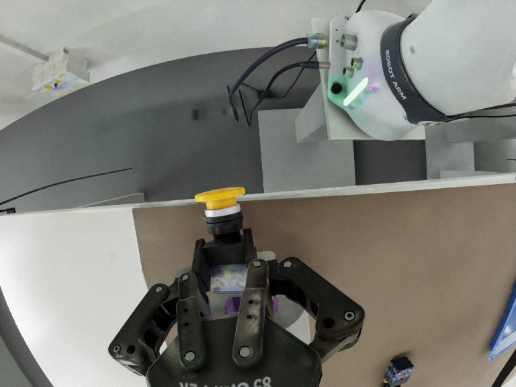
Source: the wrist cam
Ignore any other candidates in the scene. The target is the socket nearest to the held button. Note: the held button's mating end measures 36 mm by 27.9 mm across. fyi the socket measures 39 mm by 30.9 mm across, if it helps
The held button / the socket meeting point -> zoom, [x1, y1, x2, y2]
[120, 150, 320, 350]
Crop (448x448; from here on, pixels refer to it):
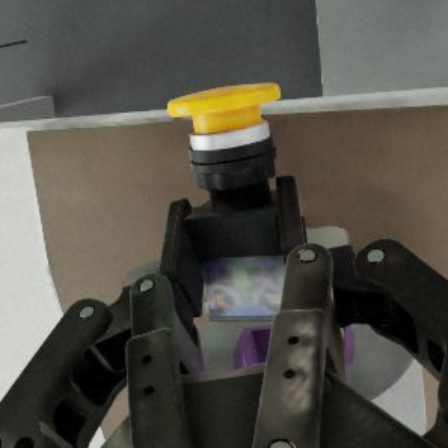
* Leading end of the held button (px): (261, 303)
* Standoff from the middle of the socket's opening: 20.8 mm
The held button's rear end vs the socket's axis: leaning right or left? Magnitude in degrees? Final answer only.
Right, 1°
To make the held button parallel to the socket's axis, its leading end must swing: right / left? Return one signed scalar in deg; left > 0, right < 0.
-1
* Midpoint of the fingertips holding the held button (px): (238, 207)
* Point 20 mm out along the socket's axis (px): (283, 300)
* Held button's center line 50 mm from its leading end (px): (236, 171)
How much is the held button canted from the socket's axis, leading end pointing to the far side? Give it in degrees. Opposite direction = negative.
-1
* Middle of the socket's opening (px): (293, 345)
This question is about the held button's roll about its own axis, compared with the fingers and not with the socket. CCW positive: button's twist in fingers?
-12°
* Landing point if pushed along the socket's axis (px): (272, 349)
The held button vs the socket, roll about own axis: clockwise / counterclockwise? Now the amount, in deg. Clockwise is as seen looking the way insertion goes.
Clockwise, 13°
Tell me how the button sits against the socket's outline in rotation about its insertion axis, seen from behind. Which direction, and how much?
Clockwise, 13 degrees
